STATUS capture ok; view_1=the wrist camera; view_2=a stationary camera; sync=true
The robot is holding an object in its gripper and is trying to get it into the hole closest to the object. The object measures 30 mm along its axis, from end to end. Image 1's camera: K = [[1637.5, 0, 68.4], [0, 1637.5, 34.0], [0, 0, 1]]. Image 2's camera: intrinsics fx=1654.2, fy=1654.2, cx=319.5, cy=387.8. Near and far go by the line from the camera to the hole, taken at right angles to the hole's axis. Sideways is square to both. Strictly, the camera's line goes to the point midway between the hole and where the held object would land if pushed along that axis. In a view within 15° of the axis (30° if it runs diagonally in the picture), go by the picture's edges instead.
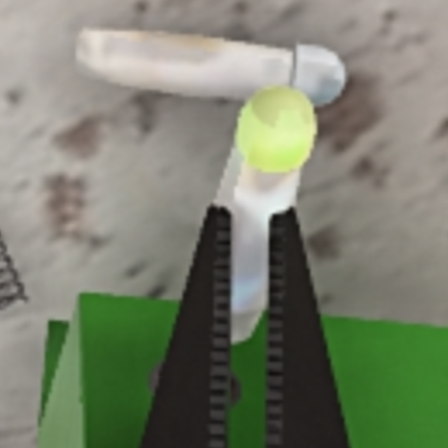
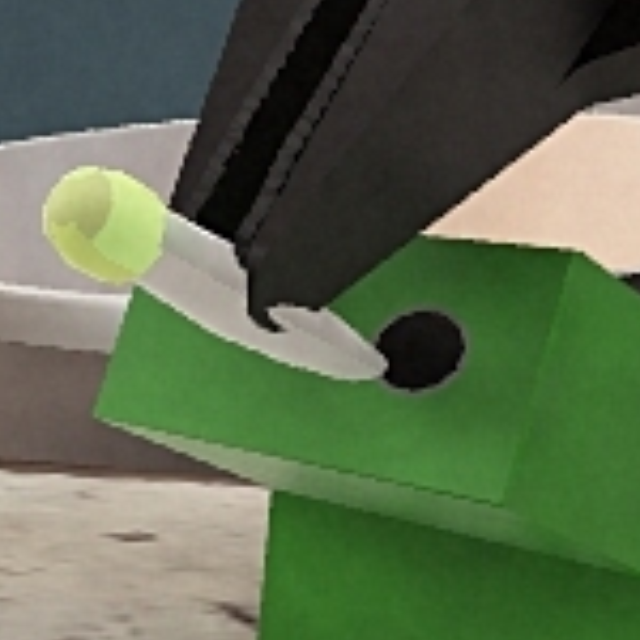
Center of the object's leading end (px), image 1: (220, 337)
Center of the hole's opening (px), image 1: (195, 385)
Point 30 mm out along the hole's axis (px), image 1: (285, 155)
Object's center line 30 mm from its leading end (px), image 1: (281, 97)
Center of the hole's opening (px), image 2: (417, 350)
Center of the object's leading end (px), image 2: (357, 366)
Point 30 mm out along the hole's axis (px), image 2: (116, 181)
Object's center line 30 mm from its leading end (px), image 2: (67, 198)
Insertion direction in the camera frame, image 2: [0.59, 0.29, 0.75]
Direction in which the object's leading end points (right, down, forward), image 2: [0.52, 0.28, 0.80]
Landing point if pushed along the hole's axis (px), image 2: (389, 383)
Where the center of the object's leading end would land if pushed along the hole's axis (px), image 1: (210, 362)
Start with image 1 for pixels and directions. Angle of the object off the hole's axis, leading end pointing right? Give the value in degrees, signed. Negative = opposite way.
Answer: 4
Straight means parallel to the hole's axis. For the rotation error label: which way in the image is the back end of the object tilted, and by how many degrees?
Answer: Left, 4°
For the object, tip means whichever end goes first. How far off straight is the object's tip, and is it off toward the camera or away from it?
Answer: 2°, away from the camera
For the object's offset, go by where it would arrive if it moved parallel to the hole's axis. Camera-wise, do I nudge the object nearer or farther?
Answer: nearer
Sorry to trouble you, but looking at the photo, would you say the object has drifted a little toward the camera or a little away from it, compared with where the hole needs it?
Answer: away
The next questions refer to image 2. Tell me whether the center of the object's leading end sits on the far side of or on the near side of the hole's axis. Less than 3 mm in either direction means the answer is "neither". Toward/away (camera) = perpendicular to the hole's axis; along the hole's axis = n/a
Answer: neither
